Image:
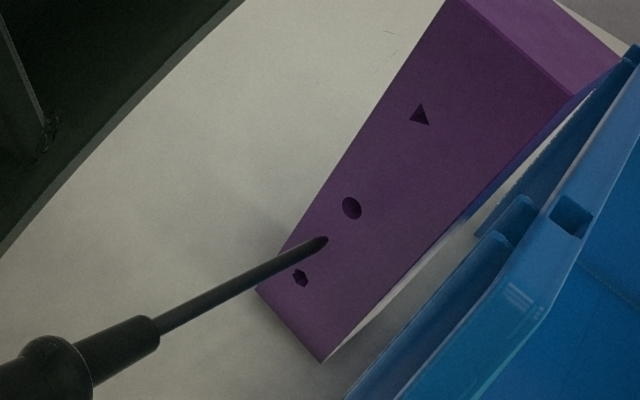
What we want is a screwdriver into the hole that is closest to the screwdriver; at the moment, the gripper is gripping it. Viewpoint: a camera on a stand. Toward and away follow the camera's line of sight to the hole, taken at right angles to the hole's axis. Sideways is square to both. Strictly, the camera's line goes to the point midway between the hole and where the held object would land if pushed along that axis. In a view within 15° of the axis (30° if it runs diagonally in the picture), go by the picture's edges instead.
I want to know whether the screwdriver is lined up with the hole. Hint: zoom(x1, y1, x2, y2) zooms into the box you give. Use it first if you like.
zoom(230, 160, 370, 300)
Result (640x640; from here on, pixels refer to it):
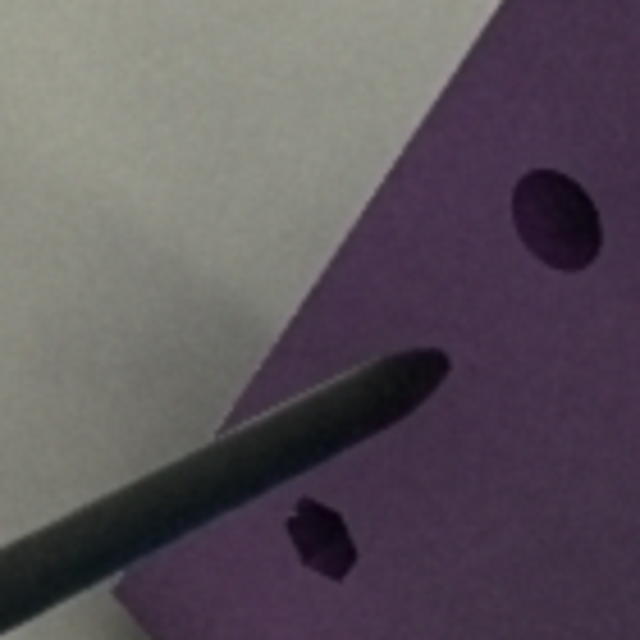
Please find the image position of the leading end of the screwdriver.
[442, 360]
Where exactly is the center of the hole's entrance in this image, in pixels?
[556, 220]
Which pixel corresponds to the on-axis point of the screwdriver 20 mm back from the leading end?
[241, 465]
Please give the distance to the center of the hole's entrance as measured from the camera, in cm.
18.4 cm
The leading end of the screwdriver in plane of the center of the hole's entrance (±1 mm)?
No
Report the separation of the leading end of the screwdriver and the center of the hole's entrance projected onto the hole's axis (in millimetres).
9.4
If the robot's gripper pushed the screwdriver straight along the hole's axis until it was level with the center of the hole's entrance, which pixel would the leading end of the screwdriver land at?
[531, 301]
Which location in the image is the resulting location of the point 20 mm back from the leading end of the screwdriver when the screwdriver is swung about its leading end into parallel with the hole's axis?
[229, 503]
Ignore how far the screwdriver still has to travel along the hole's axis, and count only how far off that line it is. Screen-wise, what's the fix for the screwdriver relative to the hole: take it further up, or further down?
Take it further up on the screen.
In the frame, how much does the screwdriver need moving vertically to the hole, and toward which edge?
3.4 mm, toward the top edge
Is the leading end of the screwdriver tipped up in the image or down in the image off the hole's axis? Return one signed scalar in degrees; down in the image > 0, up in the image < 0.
+4
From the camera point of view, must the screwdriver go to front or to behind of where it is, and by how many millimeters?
To front, 5.7 mm
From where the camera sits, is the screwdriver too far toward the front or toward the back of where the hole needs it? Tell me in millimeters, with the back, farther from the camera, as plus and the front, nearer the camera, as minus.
+5.7 mm
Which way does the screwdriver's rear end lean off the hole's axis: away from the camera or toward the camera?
Toward
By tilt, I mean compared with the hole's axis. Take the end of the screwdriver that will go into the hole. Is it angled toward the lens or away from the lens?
Away from the lens
